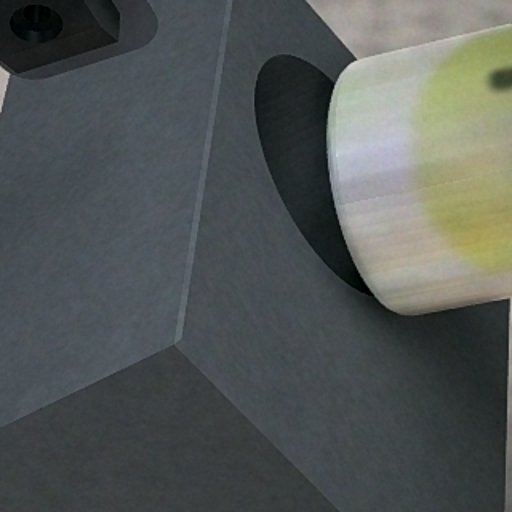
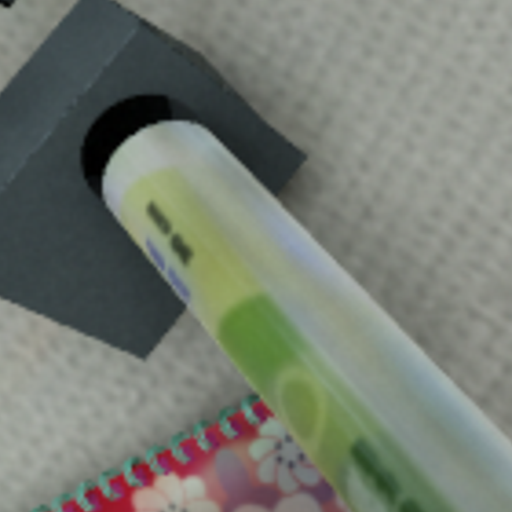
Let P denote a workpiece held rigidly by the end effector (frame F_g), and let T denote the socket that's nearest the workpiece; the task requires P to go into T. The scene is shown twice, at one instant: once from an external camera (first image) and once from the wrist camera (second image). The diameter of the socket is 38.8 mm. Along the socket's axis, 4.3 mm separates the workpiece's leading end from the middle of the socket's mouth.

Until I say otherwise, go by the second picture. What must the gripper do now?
Tilt the workpiece's rear end 3° left and 13° up in the image, pivoting on its leading end. Move the workpiece 1.6 mm left and 4.6 mm up in the image. Then push it straight in.
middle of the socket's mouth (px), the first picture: (334, 174)
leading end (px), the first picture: (376, 189)
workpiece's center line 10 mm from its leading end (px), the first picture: (440, 176)
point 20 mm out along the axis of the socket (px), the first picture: (449, 116)
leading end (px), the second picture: (162, 171)
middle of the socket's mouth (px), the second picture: (148, 154)
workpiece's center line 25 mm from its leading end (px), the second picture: (202, 217)
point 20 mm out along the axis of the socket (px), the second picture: (173, 178)
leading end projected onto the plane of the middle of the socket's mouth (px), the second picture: (156, 166)
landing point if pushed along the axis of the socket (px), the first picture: (352, 201)

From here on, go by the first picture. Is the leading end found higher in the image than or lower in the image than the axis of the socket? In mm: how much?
4.7 mm lower

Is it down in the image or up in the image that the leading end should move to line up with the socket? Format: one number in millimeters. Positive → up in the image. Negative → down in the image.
4.7

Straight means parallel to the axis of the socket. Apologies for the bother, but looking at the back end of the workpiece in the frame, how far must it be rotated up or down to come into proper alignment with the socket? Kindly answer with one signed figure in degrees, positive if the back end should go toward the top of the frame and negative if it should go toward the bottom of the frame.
+14°

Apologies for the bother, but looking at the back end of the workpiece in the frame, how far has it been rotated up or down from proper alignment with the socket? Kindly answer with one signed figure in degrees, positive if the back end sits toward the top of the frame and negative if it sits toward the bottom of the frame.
-14°

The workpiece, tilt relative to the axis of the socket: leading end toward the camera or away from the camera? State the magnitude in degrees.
2° toward

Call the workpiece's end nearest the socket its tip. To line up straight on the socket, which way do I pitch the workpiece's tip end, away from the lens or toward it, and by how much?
Away from the lens, 2°
